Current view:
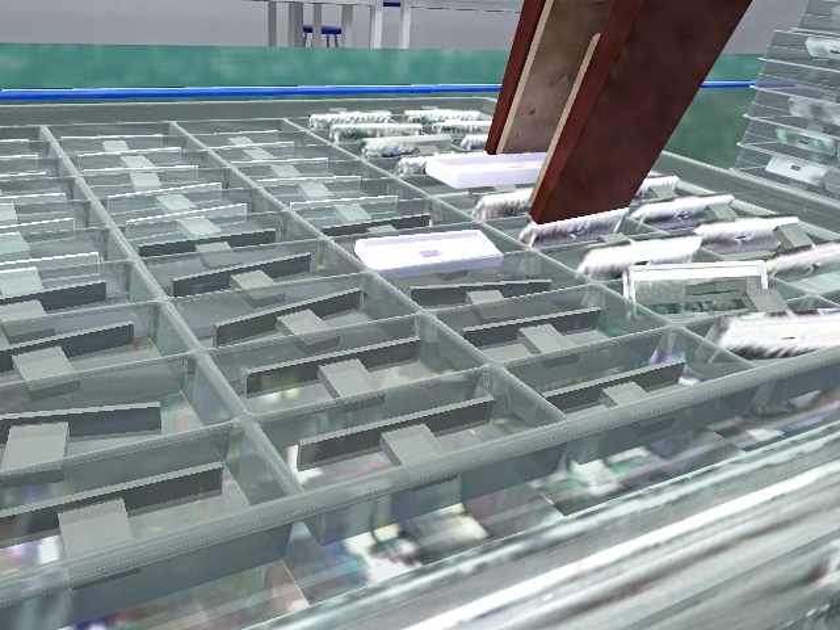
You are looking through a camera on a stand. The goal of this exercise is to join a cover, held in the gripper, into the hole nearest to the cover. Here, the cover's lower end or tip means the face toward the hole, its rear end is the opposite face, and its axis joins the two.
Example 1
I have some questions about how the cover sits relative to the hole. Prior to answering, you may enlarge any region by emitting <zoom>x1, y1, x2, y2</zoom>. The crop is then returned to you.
<zoom>260, 30, 650, 420</zoom>
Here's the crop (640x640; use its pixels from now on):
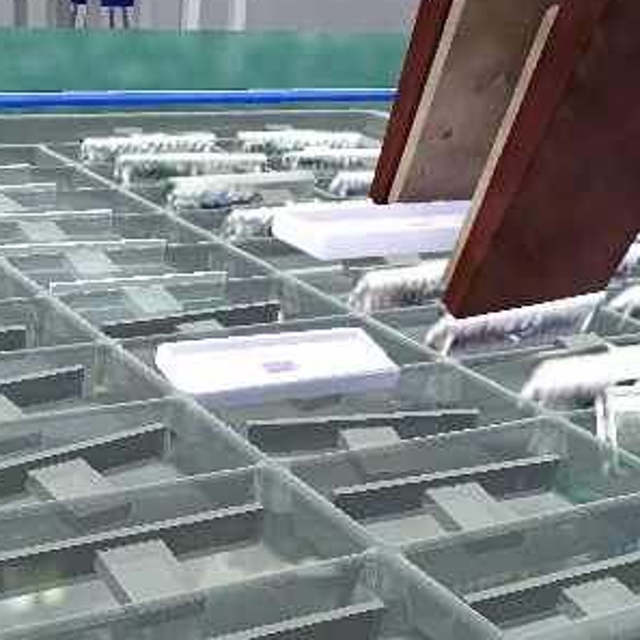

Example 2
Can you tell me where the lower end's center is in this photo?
(416, 239)

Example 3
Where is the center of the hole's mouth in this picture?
(370, 406)

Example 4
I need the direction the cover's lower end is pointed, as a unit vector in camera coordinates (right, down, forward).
[-0.08, 0.91, 0.40]

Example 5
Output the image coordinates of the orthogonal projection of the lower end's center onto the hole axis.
(389, 241)

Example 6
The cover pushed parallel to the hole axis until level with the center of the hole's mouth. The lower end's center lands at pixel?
(396, 403)

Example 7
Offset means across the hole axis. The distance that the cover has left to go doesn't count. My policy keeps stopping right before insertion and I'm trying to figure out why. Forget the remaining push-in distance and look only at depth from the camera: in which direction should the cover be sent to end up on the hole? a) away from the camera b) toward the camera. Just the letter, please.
b

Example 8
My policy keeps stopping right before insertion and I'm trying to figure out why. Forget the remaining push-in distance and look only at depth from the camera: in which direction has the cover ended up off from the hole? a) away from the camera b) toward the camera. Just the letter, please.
a

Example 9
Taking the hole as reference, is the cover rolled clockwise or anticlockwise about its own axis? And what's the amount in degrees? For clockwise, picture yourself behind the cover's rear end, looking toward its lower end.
clockwise, 1.1°

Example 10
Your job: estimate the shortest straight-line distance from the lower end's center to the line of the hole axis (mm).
4.1 mm
